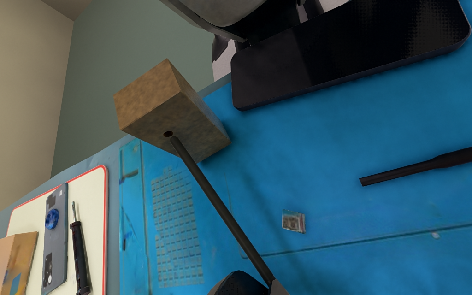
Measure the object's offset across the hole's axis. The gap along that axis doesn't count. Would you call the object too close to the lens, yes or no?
Yes
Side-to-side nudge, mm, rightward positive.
-2.0 mm
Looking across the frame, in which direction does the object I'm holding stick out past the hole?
To the right.
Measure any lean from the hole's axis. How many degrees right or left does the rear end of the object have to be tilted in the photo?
14° left.
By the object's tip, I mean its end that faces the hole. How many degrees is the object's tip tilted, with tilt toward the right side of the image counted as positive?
-14°
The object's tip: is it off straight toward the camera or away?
Toward, by 9°.
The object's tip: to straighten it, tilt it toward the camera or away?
Away, by 9°.
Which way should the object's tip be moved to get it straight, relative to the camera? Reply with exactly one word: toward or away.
away
